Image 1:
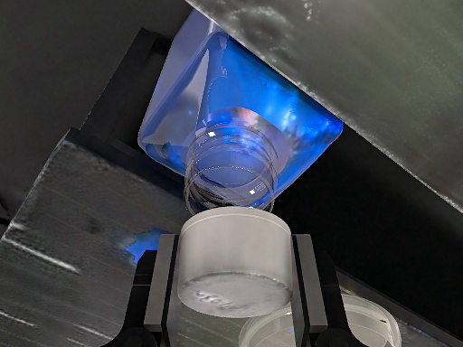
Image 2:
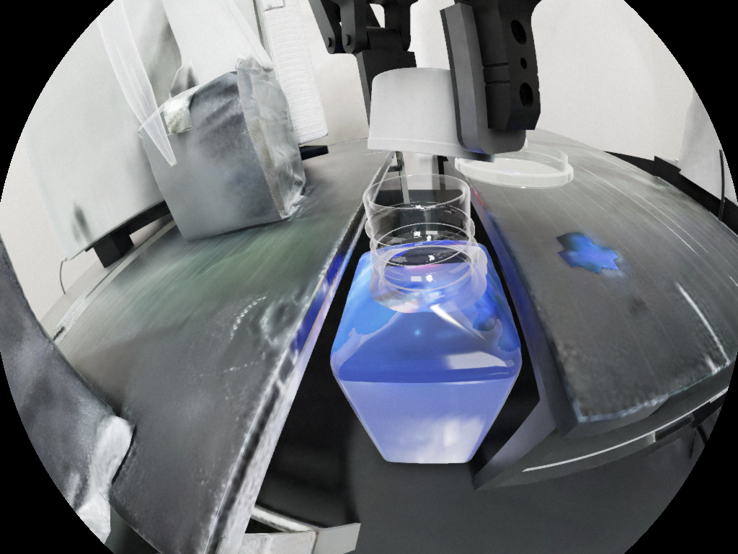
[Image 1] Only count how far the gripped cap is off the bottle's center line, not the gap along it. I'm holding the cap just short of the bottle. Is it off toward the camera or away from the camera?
It's off away from the camera.

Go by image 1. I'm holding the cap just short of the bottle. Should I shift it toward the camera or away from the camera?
I should shift it toward the camera.

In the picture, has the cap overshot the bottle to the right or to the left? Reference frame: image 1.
It has overshot to the right.

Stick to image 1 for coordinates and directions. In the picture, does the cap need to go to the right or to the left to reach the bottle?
It needs to go to the left.

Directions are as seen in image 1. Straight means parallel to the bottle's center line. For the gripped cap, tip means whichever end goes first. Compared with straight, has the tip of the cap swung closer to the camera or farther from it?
closer
